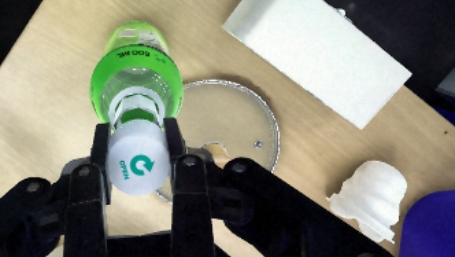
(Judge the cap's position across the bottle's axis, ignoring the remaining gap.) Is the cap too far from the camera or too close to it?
Too far from the camera, by 6.9 mm.
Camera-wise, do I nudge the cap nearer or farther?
nearer
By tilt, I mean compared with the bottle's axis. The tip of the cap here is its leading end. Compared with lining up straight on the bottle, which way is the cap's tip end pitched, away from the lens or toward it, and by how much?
Away from the lens, 5°
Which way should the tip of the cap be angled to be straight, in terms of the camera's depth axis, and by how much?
Toward the camera, 5°
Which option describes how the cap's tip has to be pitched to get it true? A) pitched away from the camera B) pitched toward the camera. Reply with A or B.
B
